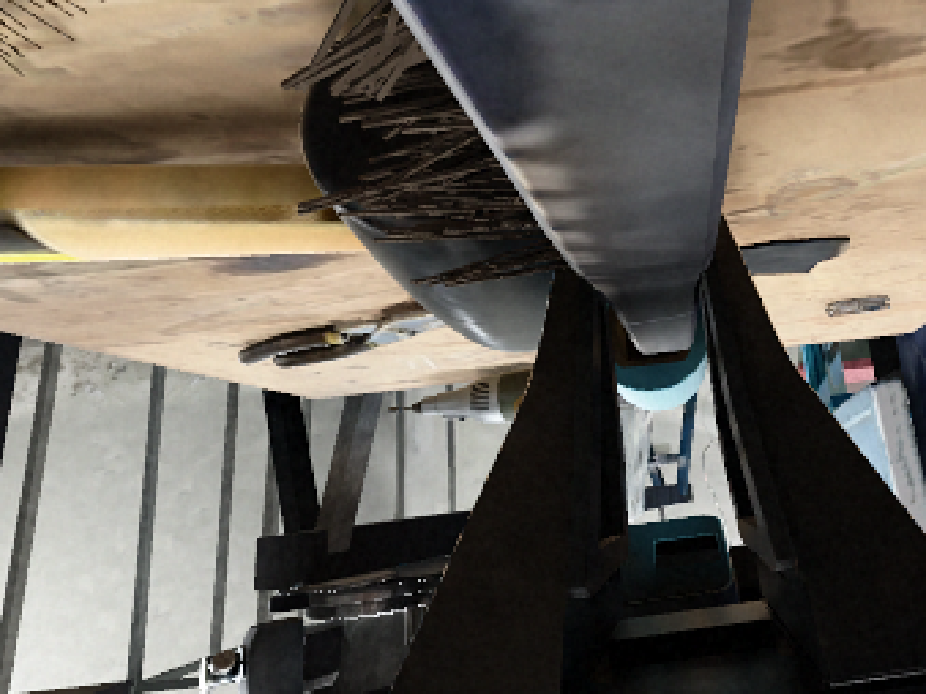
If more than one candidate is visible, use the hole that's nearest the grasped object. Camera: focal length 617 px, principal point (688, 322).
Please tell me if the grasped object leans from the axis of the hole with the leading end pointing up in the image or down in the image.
Up
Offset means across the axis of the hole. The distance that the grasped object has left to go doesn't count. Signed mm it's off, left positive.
-5 mm
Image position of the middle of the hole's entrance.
(648, 329)
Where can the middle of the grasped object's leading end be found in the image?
(663, 327)
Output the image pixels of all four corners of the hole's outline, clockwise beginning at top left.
(614, 305), (677, 298), (683, 354), (619, 361)
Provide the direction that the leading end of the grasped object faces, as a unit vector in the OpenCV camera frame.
[-0.01, 0.17, 0.99]
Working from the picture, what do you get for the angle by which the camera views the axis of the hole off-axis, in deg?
14°
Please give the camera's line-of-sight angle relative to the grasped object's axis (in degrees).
9°
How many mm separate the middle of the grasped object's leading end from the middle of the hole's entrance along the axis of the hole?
Unclear from nearly end-on: roughly 2 to 25 mm. A look from the side would settle it.
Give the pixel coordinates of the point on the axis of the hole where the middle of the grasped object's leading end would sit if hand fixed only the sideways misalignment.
(647, 325)
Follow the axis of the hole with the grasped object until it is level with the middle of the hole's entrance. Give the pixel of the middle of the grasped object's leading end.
(664, 330)
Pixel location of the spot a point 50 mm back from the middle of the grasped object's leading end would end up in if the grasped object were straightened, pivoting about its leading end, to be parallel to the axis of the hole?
(655, 282)
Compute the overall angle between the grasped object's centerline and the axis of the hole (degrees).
5°
